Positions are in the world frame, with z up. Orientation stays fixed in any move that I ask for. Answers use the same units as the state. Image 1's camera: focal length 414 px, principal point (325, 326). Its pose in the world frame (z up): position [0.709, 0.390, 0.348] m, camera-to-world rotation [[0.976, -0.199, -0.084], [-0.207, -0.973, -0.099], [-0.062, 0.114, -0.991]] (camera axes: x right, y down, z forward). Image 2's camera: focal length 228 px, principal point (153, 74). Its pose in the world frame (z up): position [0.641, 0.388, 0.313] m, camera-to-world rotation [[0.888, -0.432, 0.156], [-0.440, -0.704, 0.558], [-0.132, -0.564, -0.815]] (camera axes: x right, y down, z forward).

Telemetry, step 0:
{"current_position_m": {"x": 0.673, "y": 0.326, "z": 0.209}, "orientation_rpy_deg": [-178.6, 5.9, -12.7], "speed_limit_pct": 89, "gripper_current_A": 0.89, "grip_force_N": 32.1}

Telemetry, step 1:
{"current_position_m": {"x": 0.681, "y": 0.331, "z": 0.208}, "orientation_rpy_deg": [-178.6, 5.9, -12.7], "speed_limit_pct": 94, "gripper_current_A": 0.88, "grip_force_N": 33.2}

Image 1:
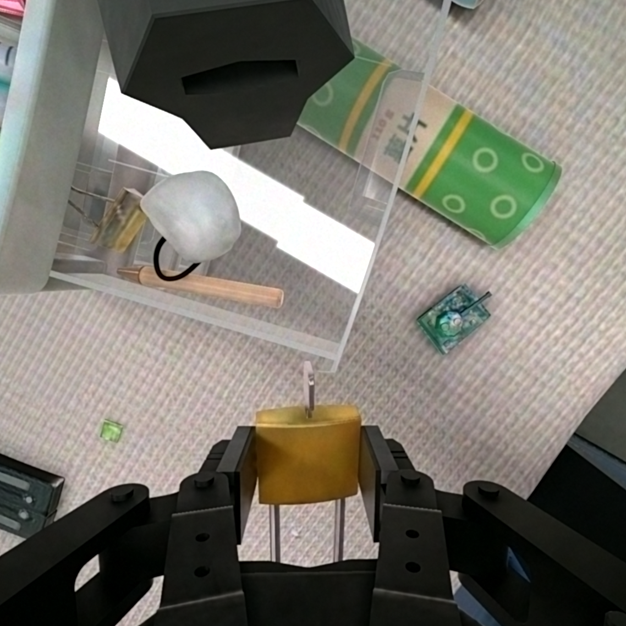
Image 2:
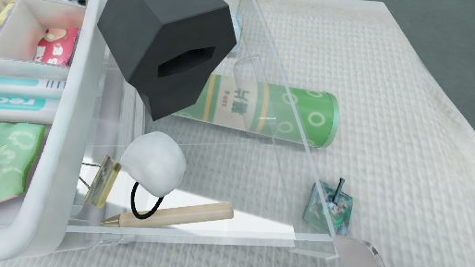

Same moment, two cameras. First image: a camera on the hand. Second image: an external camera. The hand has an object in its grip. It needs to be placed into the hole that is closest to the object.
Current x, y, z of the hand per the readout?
{"x": 0.681, "y": 0.331, "z": 0.208}
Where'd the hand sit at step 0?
{"x": 0.673, "y": 0.326, "z": 0.209}
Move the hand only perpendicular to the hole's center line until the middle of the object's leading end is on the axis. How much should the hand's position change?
{"x": -0.003, "y": 0.000, "z": -0.011}
